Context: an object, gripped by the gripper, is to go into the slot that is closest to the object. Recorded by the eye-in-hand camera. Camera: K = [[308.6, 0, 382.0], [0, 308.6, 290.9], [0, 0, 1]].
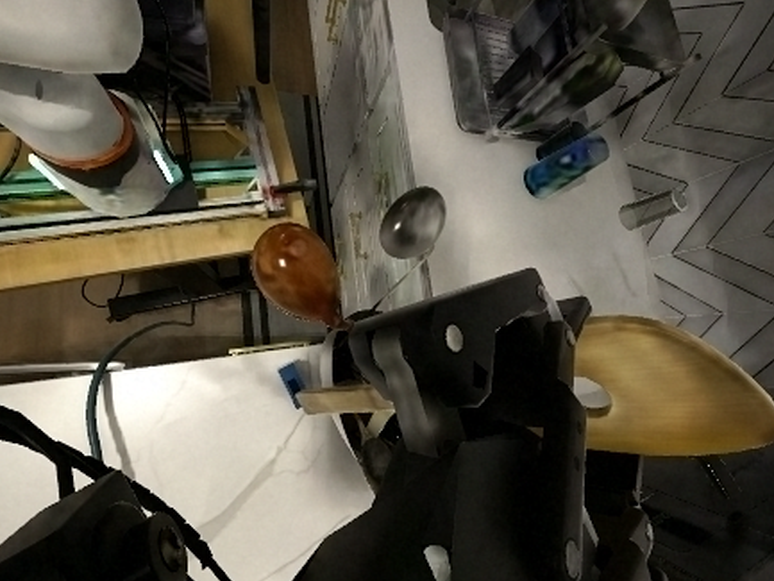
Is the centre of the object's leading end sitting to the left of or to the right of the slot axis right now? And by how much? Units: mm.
Can't tell exactly from this view: somewhere between 5.0 mm left and 6.0 mm right. I'd look again from closer, or from another side.
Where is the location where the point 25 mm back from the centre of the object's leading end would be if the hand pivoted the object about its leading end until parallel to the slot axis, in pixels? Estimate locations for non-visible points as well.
(305, 406)
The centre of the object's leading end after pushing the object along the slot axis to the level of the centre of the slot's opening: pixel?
(295, 388)
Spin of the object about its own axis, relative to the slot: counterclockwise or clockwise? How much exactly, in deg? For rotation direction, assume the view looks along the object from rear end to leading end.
4° counterclockwise
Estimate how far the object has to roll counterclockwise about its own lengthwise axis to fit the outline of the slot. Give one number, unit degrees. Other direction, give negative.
-4
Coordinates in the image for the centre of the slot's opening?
(295, 388)
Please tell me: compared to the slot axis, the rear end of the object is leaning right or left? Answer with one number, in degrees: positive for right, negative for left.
21
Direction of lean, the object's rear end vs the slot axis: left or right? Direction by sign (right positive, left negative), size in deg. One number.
21
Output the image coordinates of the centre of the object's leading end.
(303, 402)
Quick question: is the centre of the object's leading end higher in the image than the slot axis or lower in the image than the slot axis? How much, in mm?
Can't tell exactly from this view: probably between 6.0 mm higher and 4.0 mm lower. I'd look again from closer, or from another side.
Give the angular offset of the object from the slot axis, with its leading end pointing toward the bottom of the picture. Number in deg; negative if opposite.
9
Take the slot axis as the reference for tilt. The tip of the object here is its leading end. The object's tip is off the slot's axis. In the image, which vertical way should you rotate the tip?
Up
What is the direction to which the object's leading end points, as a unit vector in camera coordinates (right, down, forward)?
[-0.64, 0.29, 0.71]
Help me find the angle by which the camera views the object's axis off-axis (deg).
26
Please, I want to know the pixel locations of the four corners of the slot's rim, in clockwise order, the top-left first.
(287, 381), (295, 377), (304, 395), (296, 400)
